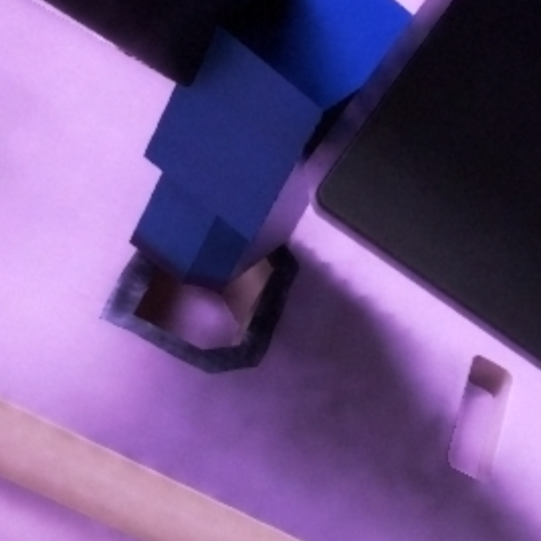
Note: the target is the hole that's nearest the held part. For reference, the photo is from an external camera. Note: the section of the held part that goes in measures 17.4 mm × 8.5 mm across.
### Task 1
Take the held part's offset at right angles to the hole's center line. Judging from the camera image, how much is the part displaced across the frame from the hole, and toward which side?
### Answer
1.3 mm toward the left
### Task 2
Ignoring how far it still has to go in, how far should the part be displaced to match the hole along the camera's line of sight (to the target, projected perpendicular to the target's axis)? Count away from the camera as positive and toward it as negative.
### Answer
-3.1 mm
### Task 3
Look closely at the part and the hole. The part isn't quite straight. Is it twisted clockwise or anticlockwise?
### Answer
clockwise
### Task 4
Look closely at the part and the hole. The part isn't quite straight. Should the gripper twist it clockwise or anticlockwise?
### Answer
anticlockwise
